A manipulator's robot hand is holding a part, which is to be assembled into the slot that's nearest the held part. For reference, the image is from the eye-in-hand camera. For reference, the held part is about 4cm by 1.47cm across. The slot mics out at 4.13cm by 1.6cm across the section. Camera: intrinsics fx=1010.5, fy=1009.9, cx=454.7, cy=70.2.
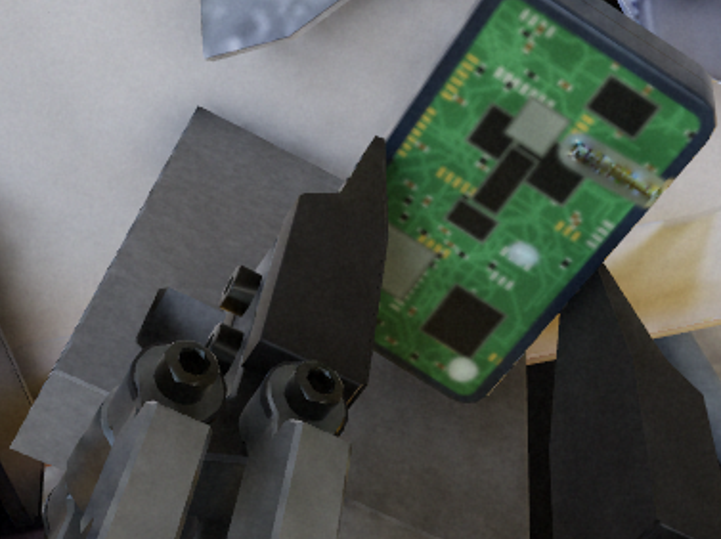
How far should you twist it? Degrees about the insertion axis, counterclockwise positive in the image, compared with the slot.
+9.1
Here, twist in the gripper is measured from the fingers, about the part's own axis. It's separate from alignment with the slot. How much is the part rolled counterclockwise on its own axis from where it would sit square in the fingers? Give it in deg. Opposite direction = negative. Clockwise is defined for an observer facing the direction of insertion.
-10.0
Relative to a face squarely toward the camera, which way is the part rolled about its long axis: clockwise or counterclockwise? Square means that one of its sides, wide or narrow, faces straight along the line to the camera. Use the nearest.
Counterclockwise
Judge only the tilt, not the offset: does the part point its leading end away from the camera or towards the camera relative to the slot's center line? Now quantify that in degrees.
0.4° towards
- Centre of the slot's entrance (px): [250, 360]
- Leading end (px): [386, 330]
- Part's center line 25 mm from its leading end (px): [458, 237]
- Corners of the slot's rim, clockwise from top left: [161, 283], [354, 374], [342, 438], [133, 343]
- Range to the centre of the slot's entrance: 19.8 cm
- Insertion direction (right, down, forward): [-0.52, 0.74, 0.42]
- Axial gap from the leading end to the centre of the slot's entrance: 19.7 mm
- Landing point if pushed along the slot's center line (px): [335, 397]
